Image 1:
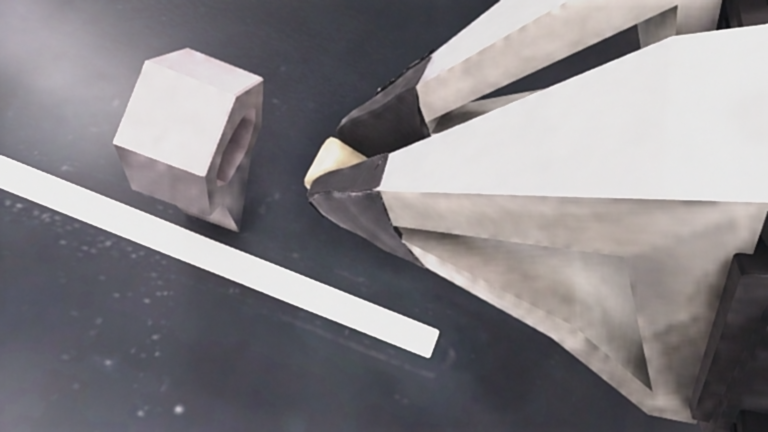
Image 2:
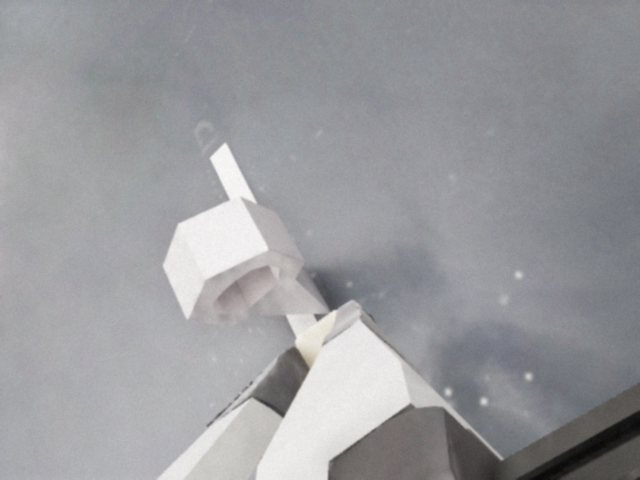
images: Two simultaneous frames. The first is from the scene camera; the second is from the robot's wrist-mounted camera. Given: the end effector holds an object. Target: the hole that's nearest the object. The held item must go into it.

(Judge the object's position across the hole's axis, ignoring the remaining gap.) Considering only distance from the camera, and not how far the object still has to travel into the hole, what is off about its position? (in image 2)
It is too far from the camera
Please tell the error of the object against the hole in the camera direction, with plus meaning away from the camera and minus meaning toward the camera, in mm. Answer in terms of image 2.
+2.4 mm
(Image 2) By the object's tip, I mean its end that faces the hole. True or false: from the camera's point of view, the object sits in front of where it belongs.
False
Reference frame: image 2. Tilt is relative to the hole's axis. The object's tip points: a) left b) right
a
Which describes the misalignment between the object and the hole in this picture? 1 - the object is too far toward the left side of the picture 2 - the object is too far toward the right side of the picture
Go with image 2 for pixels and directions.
2
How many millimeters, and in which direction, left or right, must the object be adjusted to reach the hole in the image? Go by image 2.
11.9 mm, left
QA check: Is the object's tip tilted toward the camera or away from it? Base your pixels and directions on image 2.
The tip is tilted 13° toward the camera.
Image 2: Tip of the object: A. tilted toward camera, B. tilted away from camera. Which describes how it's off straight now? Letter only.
A
